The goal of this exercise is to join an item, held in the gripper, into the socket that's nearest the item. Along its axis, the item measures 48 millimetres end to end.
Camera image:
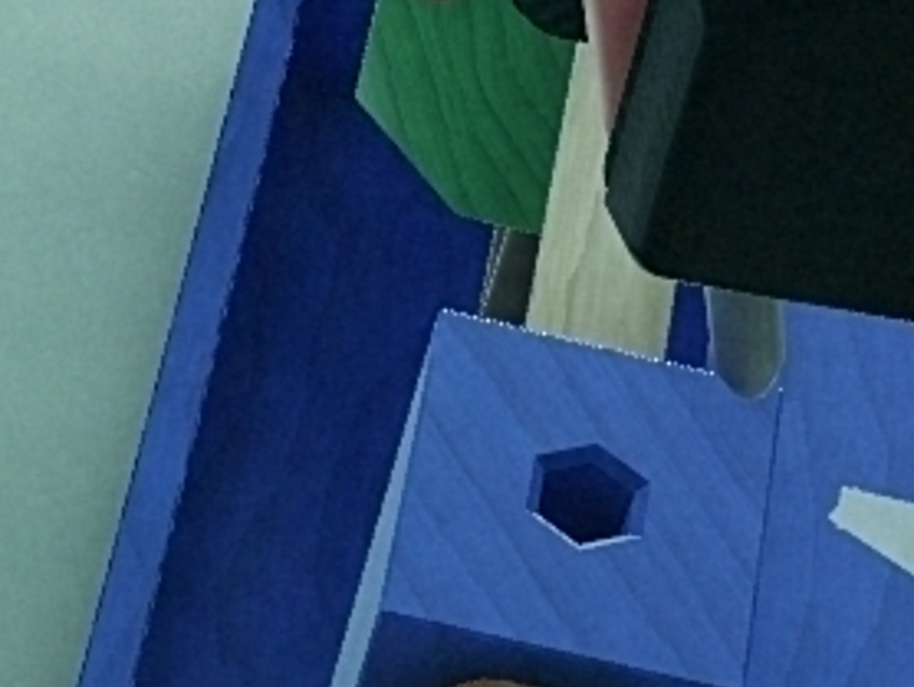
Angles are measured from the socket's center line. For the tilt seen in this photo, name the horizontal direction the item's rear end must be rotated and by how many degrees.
Right, 15°
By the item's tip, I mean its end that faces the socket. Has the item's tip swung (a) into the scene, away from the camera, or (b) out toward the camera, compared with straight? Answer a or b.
a
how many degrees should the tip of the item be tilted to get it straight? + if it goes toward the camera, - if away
+8°
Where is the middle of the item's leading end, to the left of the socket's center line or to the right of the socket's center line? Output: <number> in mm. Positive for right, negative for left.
6.9
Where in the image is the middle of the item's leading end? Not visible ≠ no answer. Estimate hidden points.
(751, 386)
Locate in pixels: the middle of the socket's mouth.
(587, 495)
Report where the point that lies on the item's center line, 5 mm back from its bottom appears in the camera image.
(746, 335)
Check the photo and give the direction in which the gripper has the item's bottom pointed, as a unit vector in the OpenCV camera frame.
[0.06, 0.63, 0.77]
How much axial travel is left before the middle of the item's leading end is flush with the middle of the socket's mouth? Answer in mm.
13.0 mm
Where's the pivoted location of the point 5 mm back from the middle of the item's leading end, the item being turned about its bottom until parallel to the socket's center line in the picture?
(771, 332)
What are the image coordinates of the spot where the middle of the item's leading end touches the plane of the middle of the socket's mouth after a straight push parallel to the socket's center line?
(701, 520)
